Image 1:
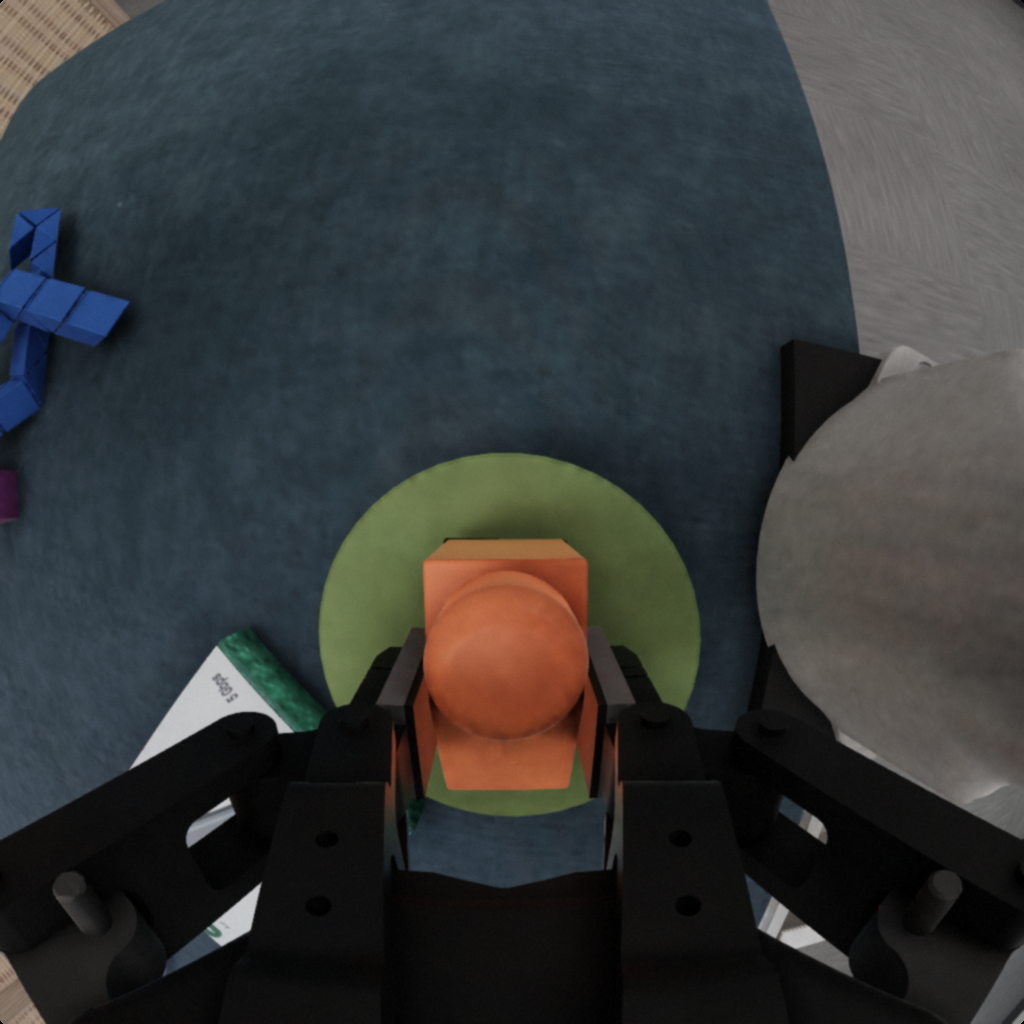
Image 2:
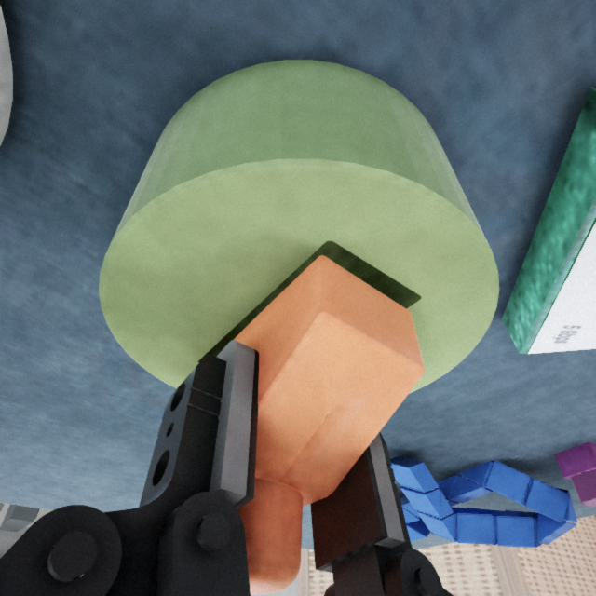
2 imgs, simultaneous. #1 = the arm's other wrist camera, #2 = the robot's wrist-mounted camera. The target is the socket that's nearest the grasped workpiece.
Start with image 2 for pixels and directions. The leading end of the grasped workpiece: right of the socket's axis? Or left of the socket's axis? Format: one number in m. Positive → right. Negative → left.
-0.0016

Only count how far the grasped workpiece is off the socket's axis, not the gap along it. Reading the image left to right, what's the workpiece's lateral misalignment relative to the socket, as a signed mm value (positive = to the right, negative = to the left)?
-1.6 mm

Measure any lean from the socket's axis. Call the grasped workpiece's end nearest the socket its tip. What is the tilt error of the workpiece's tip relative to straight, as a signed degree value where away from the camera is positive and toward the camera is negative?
+3°

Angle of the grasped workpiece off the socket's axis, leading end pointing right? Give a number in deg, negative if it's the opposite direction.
2
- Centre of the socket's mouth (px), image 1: (504, 655)
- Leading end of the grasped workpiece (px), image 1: (507, 655)
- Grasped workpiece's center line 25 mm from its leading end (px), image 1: (505, 692)
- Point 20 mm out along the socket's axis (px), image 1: (498, 681)
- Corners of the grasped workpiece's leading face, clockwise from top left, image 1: (446, 539), (565, 538), (562, 754), (454, 755)
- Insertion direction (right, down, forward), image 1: [0.06, -0.03, 1.00]
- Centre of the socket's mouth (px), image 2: (299, 333)
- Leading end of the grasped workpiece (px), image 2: (293, 345)
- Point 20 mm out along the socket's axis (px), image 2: (299, 394)
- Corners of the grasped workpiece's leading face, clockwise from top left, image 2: (196, 373), (320, 253), (413, 310), (275, 405)
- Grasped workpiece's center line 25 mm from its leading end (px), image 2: (289, 425)
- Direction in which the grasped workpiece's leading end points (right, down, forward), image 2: [0.03, -0.72, 0.70]
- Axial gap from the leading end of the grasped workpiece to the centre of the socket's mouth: 0.0041 m
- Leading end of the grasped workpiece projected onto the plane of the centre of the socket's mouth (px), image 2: (293, 334)
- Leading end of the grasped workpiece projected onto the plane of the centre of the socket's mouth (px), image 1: (508, 651)
